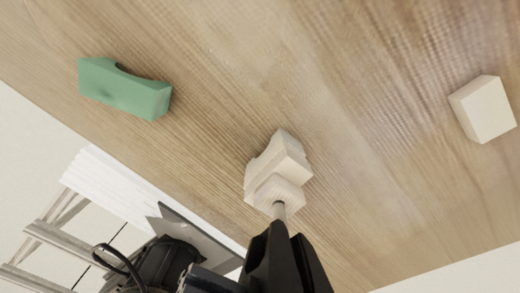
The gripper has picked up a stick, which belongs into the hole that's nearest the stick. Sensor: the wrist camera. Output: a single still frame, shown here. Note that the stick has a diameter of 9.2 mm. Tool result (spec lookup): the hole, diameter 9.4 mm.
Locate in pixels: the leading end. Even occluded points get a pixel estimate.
(278, 206)

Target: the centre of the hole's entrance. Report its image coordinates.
(278, 205)

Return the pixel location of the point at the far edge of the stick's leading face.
(279, 211)

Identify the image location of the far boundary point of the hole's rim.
(279, 209)

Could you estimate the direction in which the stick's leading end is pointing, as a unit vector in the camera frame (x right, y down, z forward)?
[0.02, -0.45, 0.89]

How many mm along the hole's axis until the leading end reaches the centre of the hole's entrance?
3.4 mm

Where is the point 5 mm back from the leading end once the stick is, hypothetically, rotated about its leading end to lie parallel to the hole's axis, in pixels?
(279, 212)

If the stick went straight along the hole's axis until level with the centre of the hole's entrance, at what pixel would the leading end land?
(278, 203)

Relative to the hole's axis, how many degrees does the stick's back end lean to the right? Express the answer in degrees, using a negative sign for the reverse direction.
+1

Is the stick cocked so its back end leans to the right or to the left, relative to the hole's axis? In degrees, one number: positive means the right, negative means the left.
+1

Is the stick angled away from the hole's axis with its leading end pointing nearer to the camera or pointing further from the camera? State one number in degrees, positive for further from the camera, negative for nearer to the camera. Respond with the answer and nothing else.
+1
